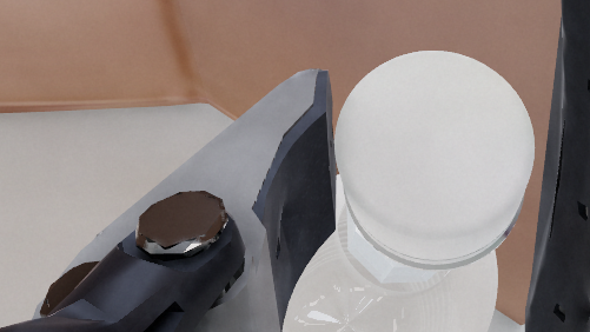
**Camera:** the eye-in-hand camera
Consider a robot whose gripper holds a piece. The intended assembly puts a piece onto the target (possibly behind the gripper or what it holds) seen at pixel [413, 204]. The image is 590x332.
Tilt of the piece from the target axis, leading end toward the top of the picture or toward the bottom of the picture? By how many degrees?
0.3° down
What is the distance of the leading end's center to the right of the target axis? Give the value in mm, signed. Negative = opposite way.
0.2
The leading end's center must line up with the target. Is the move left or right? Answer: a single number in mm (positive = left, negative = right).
0.2
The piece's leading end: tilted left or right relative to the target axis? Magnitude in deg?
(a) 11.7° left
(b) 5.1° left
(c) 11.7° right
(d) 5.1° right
c
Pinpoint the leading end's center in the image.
[432, 176]
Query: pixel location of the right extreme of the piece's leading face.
[523, 173]
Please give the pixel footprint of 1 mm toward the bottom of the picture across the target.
4.9
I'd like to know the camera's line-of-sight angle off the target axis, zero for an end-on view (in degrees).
18.4
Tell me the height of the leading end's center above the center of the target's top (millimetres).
19.2
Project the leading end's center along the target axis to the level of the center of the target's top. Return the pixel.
[414, 205]
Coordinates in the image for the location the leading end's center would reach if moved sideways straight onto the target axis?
[431, 175]
